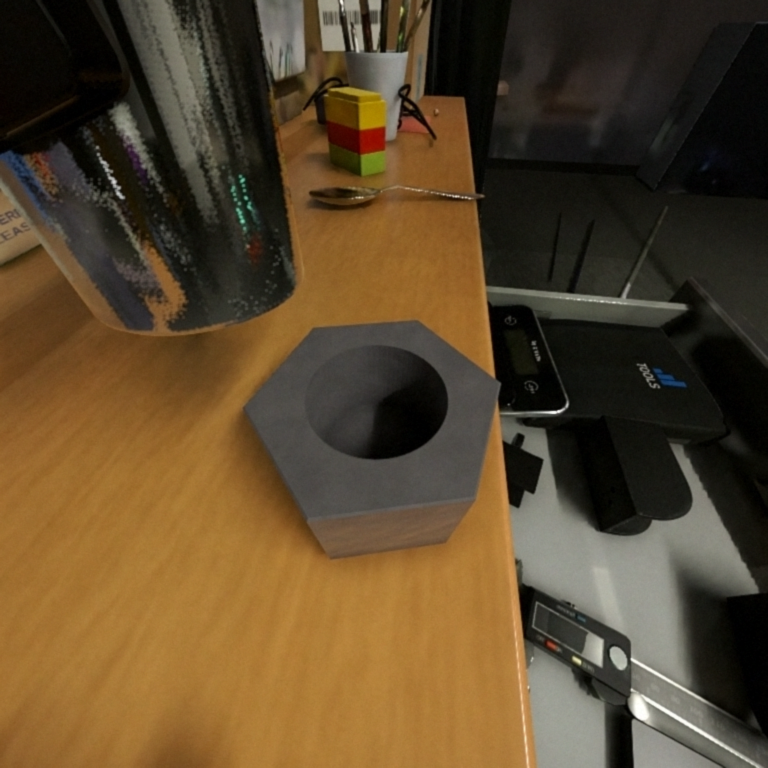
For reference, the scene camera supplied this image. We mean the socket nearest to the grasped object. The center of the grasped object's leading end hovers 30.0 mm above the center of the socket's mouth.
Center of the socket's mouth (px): (376, 393)
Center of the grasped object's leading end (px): (210, 285)
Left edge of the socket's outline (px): (305, 412)
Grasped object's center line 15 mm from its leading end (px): (175, 200)
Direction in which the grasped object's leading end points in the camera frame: [-0.01, 0.73, 0.68]
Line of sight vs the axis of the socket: 38°
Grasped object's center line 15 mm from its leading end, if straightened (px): (170, 204)
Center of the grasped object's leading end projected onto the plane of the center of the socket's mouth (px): (256, 382)
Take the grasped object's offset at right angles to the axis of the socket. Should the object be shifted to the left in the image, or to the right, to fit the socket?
It should be shifted to the right.
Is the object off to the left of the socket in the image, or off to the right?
It's off to the left.
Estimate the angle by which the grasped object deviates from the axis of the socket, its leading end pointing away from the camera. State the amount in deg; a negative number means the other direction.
-7
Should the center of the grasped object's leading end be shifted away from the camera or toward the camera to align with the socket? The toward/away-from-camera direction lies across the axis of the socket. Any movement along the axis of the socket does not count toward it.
Toward
